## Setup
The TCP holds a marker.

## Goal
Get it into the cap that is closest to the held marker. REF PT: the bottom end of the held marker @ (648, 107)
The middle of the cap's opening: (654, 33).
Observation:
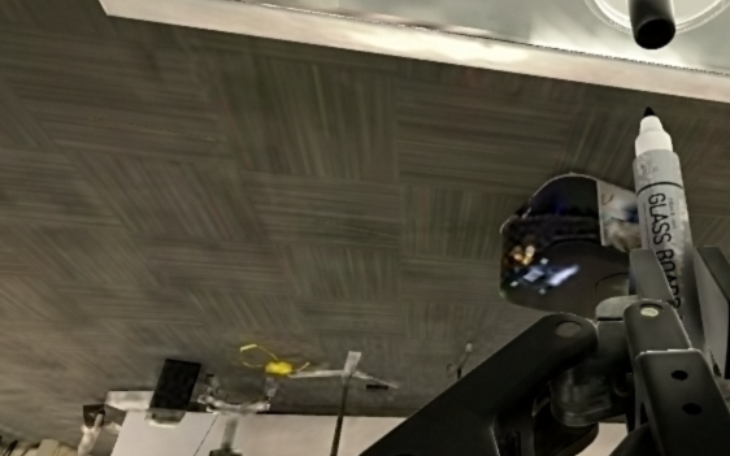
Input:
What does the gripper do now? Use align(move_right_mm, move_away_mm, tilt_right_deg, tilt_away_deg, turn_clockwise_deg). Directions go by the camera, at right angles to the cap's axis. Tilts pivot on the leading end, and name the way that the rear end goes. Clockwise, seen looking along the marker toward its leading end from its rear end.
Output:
align(6.7, -6.7, 1, -3, 0)
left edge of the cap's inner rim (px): (637, 37)
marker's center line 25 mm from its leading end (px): (656, 164)
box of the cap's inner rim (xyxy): [637, 19, 672, 47]
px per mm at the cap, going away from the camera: 2.1
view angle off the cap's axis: 41°
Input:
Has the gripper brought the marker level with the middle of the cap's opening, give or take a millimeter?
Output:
no
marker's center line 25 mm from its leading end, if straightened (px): (656, 162)
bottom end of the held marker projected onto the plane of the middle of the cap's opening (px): (639, 50)
